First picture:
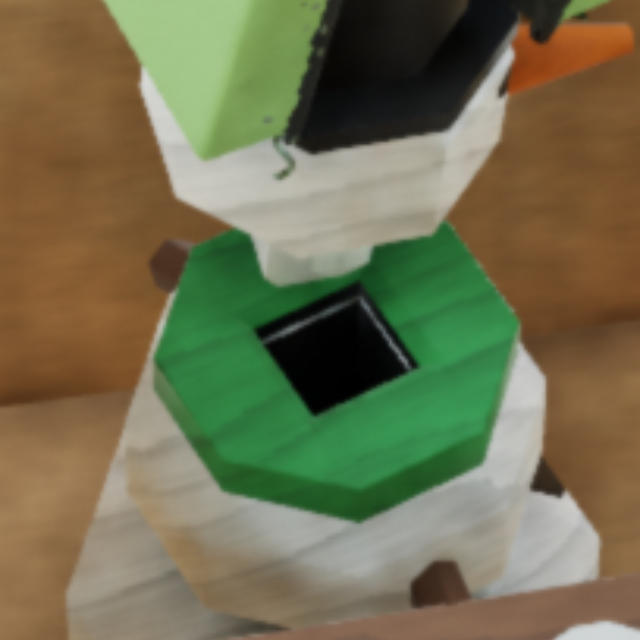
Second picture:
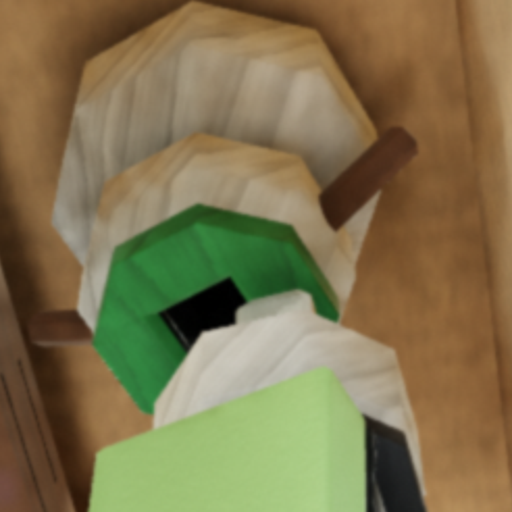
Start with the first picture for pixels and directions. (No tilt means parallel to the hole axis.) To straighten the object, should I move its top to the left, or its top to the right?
Top to the left
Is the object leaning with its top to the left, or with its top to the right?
Top to the right
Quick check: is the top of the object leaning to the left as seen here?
No.
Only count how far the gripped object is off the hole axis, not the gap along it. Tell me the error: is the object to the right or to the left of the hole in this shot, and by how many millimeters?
To the left, 2.7 millimeters
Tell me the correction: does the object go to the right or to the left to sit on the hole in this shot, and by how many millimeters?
To the right, 2.7 millimeters
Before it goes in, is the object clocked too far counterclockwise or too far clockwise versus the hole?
clockwise
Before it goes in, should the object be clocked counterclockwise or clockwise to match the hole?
counterclockwise
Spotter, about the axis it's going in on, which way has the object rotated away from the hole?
Clockwise
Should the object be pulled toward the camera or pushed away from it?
pulled
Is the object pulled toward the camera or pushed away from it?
pushed
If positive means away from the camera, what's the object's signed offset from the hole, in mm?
+7.1 mm
